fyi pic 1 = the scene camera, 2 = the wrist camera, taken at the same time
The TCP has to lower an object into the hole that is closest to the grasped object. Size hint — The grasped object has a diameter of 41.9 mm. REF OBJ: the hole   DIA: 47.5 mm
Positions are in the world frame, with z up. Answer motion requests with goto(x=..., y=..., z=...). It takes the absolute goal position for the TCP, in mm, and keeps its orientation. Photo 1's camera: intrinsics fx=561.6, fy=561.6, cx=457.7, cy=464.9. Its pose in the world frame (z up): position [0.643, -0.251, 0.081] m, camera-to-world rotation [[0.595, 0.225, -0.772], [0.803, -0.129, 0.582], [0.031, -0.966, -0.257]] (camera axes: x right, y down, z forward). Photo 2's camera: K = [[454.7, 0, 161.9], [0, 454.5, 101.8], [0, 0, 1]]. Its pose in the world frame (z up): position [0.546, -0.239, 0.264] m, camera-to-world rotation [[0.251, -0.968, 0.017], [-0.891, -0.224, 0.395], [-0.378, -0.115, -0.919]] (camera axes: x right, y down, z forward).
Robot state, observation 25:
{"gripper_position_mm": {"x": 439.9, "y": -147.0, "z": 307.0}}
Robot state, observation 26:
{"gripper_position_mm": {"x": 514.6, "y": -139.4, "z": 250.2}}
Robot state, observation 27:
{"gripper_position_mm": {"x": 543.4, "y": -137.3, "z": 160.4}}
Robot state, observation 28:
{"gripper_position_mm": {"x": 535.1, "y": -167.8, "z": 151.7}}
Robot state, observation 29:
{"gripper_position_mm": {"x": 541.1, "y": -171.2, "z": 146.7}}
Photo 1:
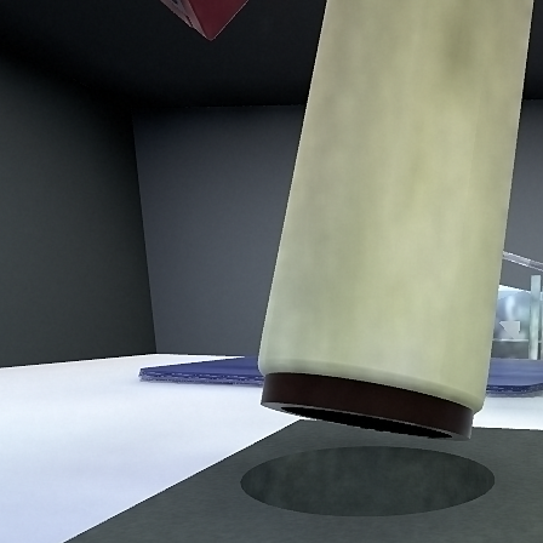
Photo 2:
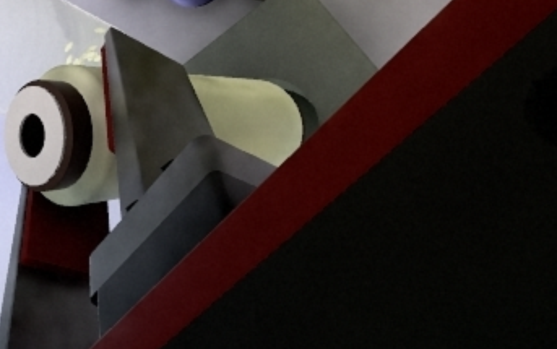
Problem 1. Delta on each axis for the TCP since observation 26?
{"x": 26.5, "y": -31.8, "z": -103.5}

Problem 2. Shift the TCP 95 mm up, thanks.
goto(x=541.1, y=-171.2, z=241.7)

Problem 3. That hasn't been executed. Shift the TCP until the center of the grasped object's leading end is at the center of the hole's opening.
goto(x=541.4, y=-170.7, z=136.8)
